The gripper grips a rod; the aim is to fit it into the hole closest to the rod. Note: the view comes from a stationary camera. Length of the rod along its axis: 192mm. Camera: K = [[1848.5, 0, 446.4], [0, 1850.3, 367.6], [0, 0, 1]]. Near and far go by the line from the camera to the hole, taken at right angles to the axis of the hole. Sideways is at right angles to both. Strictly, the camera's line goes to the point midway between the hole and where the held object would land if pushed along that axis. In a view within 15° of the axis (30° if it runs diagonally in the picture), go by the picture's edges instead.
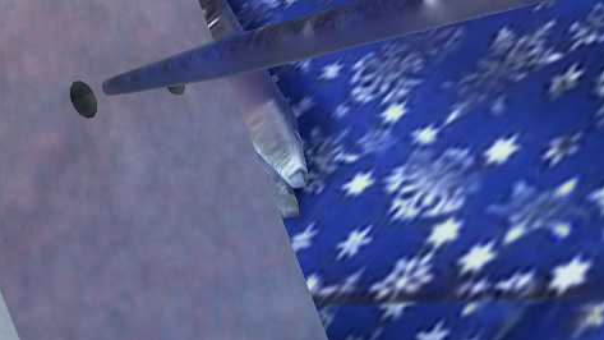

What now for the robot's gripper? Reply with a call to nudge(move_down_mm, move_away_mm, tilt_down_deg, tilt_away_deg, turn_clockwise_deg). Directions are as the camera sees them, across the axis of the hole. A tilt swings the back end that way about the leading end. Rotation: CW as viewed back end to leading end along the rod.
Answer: nudge(0.2, 0.1, -5, 24, 0)
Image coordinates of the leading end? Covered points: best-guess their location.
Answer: (105, 88)
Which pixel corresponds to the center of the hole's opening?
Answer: (83, 99)
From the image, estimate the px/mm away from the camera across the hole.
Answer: 4.6
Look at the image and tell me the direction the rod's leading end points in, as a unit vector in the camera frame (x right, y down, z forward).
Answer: [-0.63, 0.01, 0.77]
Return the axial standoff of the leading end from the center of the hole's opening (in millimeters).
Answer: 4.0 mm
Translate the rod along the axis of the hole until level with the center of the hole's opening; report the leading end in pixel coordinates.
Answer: (82, 98)
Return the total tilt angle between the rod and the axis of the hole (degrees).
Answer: 24 deg
